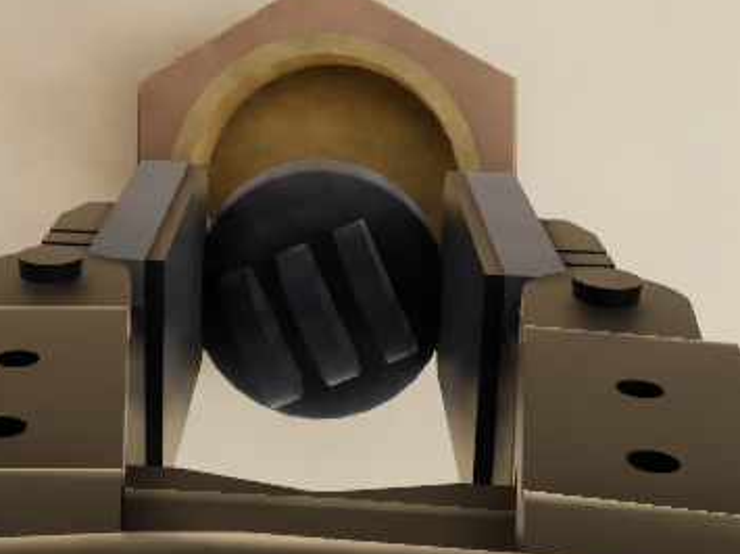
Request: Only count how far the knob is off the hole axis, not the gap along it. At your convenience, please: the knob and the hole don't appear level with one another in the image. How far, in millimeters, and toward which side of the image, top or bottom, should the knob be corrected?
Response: Toward the top, 9.8 mm
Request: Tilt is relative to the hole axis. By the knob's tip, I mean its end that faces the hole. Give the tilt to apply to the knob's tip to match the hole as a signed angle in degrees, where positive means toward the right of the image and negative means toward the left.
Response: +5°
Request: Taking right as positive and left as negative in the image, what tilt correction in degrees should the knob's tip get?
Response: 5°
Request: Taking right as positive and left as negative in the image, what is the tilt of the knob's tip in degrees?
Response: -5°
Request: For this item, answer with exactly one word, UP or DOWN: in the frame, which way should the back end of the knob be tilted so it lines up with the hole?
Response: UP
